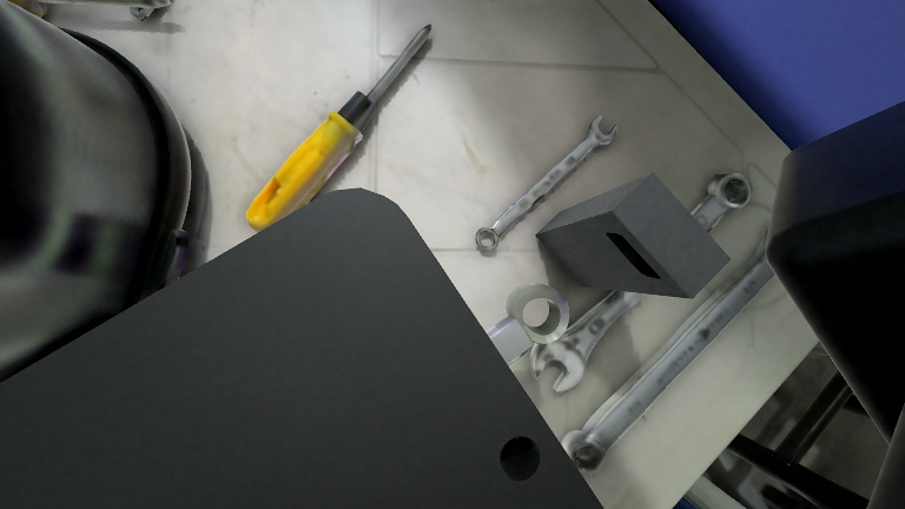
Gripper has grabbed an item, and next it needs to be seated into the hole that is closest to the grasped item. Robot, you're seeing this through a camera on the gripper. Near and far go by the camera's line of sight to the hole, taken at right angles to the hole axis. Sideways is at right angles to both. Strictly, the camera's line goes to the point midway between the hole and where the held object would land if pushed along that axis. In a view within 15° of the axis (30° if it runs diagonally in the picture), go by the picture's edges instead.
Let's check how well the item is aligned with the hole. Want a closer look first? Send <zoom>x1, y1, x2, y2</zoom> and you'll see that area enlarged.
<zoom>480, 190, 710, 420</zoom>
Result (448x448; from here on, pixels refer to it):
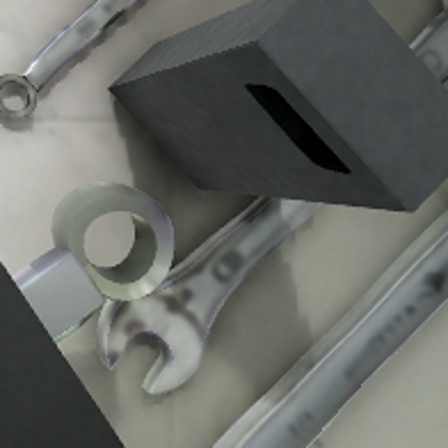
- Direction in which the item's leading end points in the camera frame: [0.83, -0.56, 0.07]
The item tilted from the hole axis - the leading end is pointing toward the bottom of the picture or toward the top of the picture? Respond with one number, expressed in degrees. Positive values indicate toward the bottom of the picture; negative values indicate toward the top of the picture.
8.7
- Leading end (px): [159, 207]
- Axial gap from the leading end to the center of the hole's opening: 32 mm
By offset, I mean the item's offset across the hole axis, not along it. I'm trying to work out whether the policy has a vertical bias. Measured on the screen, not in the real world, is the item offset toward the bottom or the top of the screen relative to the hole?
Top
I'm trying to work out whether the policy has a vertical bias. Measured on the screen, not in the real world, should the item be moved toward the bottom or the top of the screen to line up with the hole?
Bottom
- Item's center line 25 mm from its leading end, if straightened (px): [71, 294]
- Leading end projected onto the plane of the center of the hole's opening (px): [267, 102]
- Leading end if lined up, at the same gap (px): [187, 235]
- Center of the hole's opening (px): [295, 128]
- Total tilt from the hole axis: 8.9°
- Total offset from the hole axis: 8 mm
